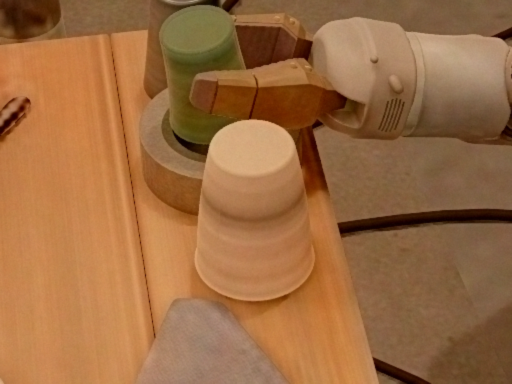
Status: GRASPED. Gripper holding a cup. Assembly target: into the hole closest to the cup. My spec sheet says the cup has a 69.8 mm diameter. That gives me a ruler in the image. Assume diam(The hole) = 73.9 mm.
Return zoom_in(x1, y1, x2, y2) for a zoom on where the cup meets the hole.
zoom_in(100, 0, 340, 240)
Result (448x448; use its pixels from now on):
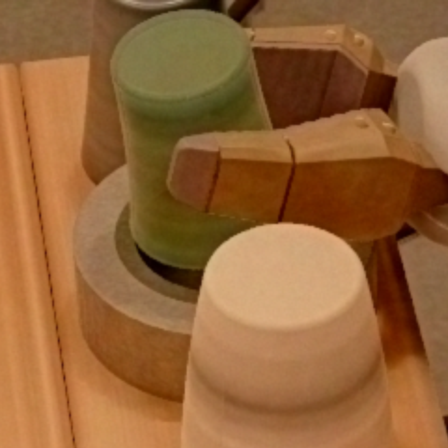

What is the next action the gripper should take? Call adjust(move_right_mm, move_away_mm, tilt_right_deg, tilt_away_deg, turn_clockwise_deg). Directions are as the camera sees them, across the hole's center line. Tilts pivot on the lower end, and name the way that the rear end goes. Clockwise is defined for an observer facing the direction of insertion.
adjust(3.9, -5.1, 8, 1, 0)
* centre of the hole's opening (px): (224,232)
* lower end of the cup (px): (214,212)
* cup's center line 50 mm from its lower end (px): (194,119)
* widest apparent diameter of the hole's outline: 180 px
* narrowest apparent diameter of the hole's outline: 117 px
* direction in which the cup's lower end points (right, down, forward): [0.14, 0.71, 0.69]
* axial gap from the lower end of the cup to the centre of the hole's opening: 6.5 mm
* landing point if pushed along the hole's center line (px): (214,224)
